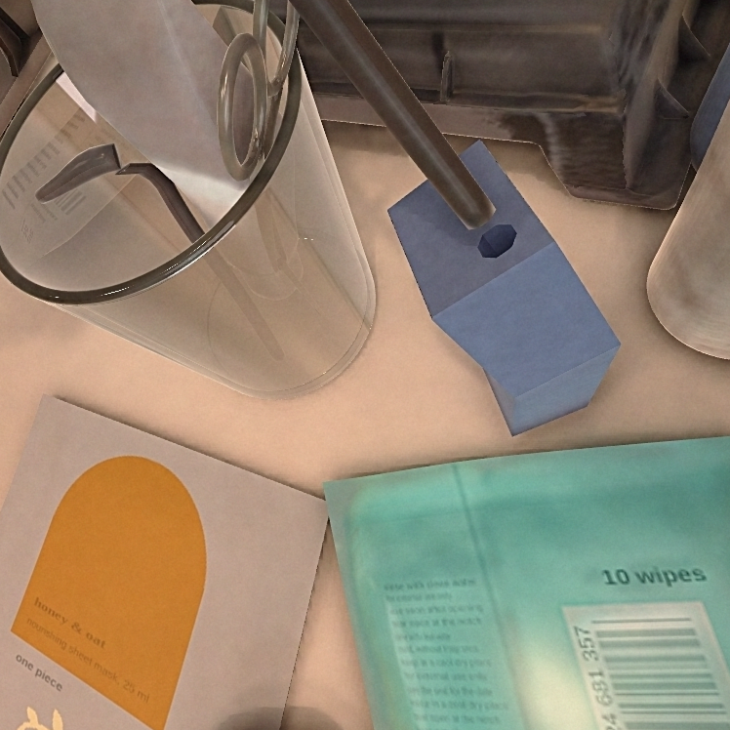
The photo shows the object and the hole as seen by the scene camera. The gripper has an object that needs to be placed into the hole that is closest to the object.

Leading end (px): [480, 217]
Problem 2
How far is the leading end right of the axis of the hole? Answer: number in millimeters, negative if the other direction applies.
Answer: 0.2
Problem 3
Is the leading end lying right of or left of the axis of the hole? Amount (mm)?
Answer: Right, 0.2 mm
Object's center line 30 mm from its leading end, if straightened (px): [372, 74]
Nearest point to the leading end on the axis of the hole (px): [474, 212]
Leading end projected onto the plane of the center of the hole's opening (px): [502, 246]
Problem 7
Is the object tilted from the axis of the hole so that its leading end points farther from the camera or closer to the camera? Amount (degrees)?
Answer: Closer, 12 deg
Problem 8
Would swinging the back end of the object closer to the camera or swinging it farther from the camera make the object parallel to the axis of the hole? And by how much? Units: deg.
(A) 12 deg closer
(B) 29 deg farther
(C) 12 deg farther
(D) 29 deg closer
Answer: A
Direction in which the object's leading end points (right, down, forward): [0.67, 0.58, 0.46]
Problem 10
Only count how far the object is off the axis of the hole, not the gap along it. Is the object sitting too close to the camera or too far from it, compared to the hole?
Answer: Too close
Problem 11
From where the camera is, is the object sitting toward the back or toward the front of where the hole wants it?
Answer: front
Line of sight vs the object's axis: 59 deg
